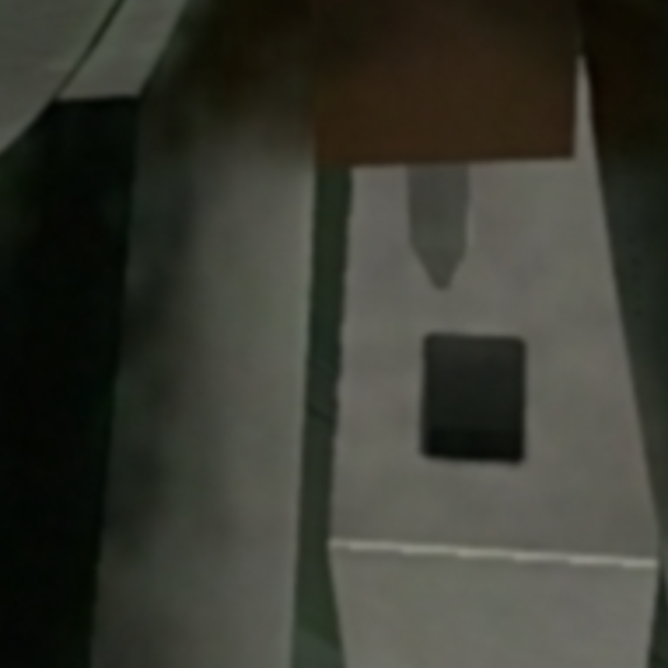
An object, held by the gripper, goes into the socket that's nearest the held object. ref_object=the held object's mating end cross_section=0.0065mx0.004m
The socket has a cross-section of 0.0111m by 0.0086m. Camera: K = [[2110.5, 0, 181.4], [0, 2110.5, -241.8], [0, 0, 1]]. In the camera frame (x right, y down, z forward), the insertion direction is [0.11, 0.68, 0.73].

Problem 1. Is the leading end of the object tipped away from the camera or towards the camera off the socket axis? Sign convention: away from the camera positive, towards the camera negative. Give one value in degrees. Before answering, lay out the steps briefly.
If it were straight, the object would be seen about 29° from end-on
It's seen about 35° from end-on
Its tail end leans 35 - 29 = 6° away from the camera, so its leading end points towards the camera
Answer: -6
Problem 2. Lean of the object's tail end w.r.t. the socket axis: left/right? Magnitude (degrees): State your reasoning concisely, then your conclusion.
Leading end at (441, 268)
20 mm back along its center line: (433, 83)
If it were straight, that would be at (434, 107)
The difference has a component of 0.5 px left
At about 15.98 px/mm, that's 0.5 / 15.98 = 0.0 mm
Its tail end leans asin(0.0 / 20) = 0° that way
Answer: 0°
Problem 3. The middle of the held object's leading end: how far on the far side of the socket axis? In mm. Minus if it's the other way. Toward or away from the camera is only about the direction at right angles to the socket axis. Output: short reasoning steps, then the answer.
Leading end at (441, 268), socket at (473, 396)
Gap along the axis ≈ 31.3 mm
Pushed straight in, it lands at (450, 464)
Its miss has a component of 68.0 px towards the camera
Scale that way ≈ 11.69 px/mm
Offset = 68.0 / 11.69 = 5.8 mm
Answer: -5.8
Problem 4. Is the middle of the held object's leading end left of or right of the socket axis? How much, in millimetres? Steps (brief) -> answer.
Leading end at (441, 268), socket at (473, 396)
Gap along the axis ≈ 31.3 mm
Pushed straight in, it lands at (450, 464)
Its miss has a component of 25.4 px left
Scale that way ≈ 12.42 px/mm
Offset = 25.4 / 12.42 = 2.0 mm
Answer: Left, 2.0 mm
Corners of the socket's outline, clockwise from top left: (422, 332), (526, 336), (526, 464), (417, 458)
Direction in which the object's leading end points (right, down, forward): [0.11, 0.75, 0.66]
